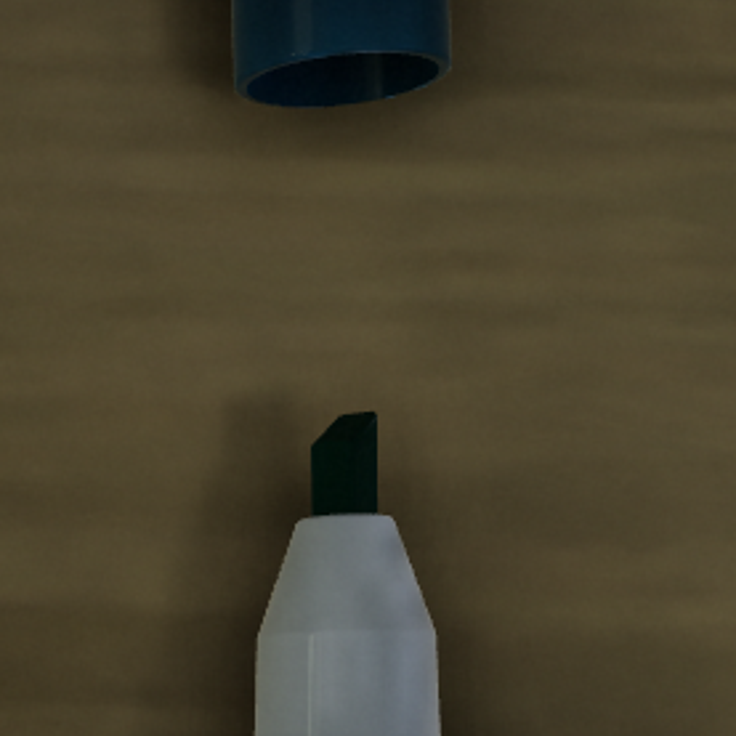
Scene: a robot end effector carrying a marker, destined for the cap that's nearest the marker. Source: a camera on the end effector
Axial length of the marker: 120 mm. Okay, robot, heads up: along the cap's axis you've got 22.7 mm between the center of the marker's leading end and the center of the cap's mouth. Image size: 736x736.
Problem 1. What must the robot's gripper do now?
It's lined up and straight, so guide it straight in.
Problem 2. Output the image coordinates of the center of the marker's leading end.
[349, 410]
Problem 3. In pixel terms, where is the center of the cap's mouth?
[342, 80]
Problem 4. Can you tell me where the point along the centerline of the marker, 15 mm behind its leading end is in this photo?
[351, 629]
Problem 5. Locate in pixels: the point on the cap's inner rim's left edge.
[246, 90]
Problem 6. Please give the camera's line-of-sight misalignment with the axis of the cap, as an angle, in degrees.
76
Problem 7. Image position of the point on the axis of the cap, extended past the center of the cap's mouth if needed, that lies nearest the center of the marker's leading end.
[354, 412]
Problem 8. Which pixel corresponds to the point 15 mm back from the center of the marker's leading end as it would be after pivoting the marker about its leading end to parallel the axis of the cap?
[357, 629]
